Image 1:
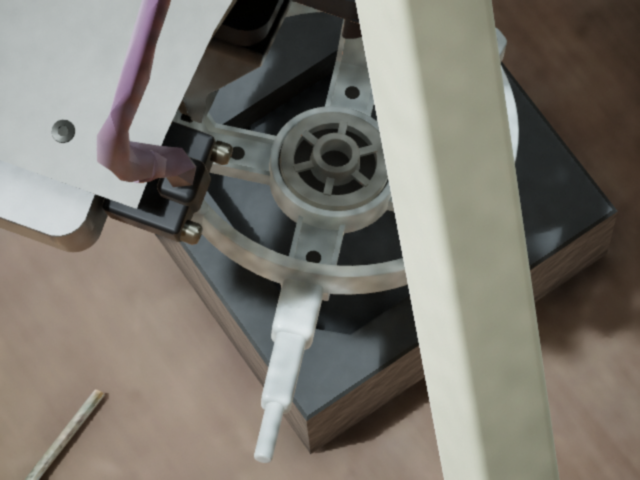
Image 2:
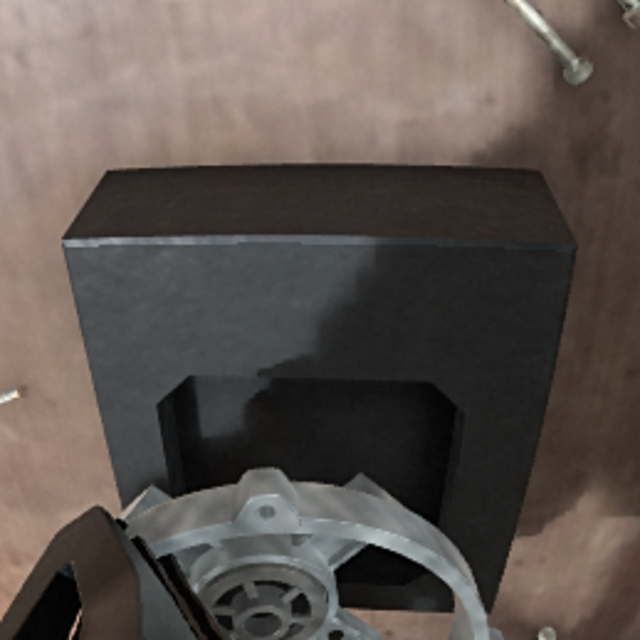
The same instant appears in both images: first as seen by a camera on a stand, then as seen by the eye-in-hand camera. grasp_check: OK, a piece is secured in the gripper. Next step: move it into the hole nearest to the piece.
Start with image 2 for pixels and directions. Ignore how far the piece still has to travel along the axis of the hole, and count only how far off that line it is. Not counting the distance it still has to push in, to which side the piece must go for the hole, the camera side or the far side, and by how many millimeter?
To the camera side, 4.2 mm.
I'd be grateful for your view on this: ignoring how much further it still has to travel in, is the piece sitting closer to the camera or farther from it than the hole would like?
farther
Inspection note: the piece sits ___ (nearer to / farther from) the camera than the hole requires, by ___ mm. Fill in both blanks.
Farther from, 4.2 mm
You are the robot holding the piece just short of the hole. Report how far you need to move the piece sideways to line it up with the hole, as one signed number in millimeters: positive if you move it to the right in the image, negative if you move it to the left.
+9.0 mm
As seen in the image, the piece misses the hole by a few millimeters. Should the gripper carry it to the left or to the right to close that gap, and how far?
To the right, 9.0 mm
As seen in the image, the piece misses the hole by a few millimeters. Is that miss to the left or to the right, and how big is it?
To the left, 9.0 mm
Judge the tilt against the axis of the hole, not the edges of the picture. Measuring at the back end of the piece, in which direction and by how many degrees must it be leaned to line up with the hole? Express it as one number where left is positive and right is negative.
+9.9°
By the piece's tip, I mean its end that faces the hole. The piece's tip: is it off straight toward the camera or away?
Away, by 6.6°.
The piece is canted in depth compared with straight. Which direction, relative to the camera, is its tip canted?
Away from the camera
